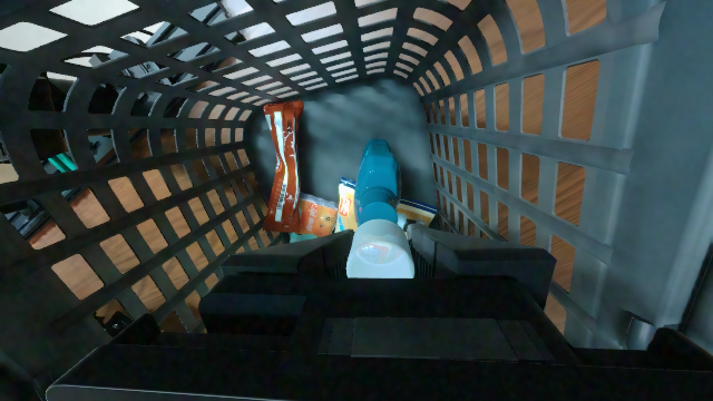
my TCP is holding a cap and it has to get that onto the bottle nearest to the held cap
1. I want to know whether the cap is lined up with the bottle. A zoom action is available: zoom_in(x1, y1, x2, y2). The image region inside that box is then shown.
zoom_in(330, 190, 450, 310)
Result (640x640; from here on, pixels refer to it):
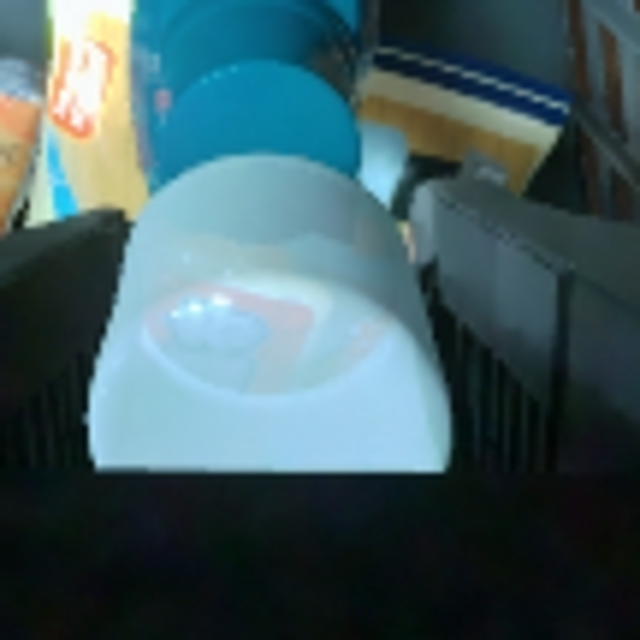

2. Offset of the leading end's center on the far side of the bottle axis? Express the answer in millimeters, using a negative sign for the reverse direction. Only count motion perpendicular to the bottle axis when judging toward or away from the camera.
5.1

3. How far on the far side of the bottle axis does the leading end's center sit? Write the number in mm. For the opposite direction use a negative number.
5.1
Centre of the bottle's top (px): (259, 159)
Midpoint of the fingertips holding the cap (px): (263, 239)
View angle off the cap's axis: 32°
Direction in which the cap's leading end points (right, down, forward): [0.08, -0.37, 0.93]
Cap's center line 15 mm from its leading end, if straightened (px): (268, 366)
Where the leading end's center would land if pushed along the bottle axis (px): (259, 195)
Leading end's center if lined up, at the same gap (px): (264, 243)
